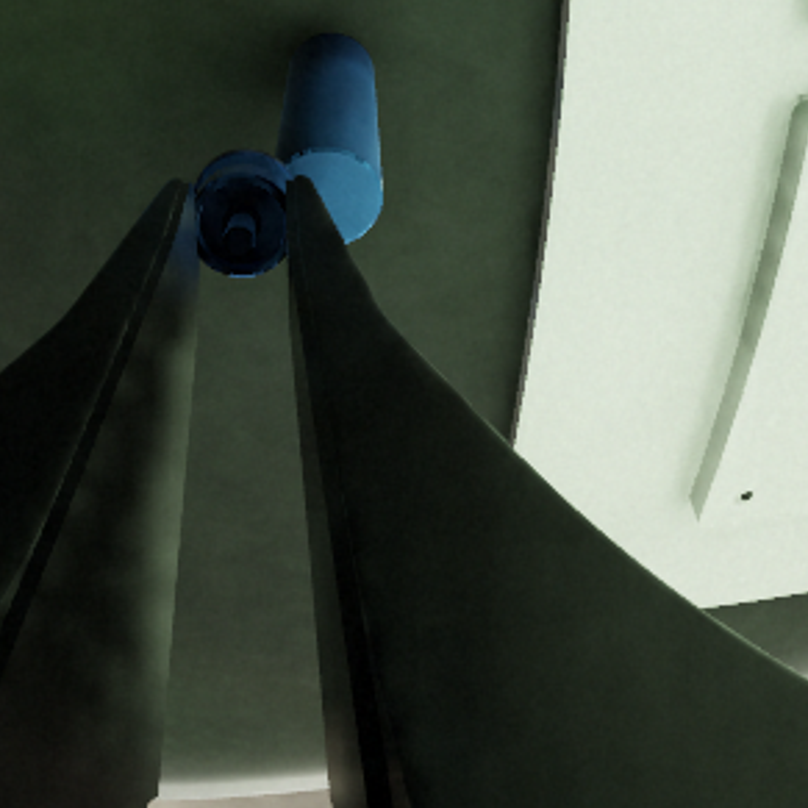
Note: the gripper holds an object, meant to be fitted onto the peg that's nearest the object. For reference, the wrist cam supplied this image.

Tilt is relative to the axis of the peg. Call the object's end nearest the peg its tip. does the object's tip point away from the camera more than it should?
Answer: yes
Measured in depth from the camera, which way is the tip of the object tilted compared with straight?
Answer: Away from the camera
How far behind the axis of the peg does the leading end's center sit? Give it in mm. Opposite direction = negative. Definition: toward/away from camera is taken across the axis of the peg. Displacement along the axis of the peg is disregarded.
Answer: -0.4
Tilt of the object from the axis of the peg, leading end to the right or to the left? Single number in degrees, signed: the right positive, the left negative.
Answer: -2
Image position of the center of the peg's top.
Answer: [325, 199]
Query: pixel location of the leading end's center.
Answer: [245, 199]
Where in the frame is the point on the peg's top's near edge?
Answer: [332, 148]
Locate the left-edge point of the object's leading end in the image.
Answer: [193, 192]
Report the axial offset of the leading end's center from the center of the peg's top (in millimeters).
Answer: 3.2 mm
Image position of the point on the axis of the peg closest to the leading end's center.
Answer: [325, 210]
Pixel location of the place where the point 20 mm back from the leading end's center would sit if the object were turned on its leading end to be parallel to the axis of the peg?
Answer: [229, 280]
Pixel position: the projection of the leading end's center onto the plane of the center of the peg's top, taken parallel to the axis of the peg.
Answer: [248, 188]
